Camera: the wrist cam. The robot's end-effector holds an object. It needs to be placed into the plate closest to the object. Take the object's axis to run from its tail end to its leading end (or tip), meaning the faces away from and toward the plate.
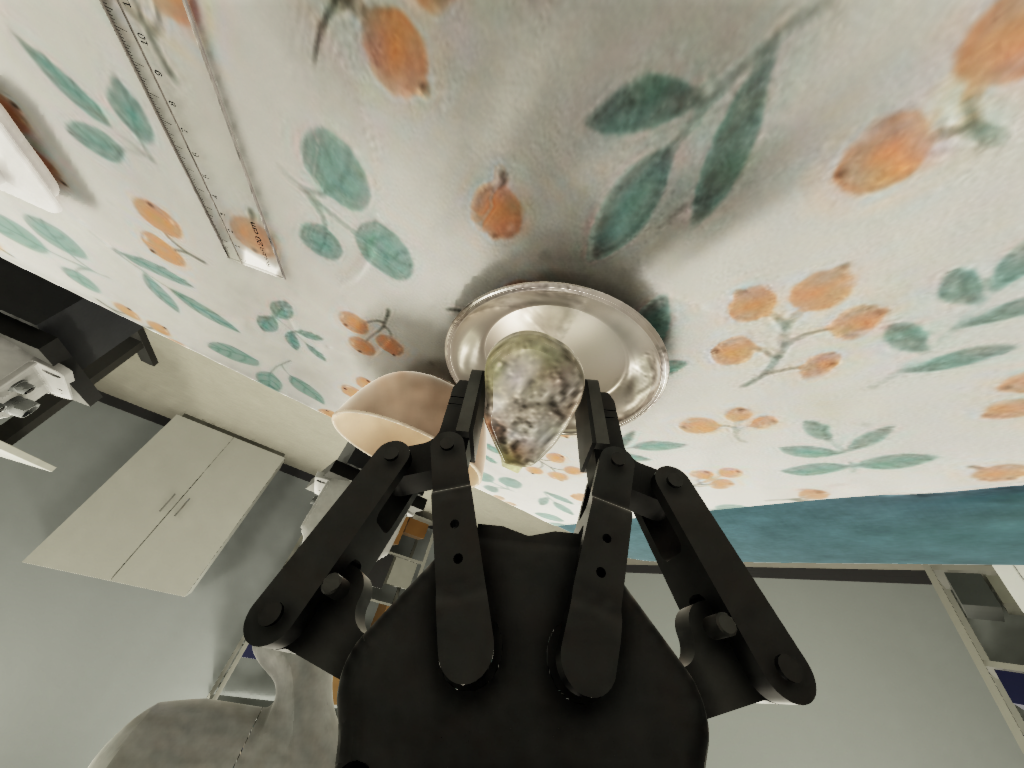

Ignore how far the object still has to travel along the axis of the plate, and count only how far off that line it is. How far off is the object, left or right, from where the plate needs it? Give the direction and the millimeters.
7 mm left

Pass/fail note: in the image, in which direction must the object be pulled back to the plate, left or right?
Right

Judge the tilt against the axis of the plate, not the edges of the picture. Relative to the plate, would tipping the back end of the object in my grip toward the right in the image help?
No

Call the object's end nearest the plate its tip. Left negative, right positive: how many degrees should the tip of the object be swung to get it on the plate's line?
7.3°

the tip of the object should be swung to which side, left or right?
right

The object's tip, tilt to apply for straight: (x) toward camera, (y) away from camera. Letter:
x

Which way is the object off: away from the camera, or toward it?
toward

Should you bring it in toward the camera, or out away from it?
Out away from it

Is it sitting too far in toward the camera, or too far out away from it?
Too far in toward the camera
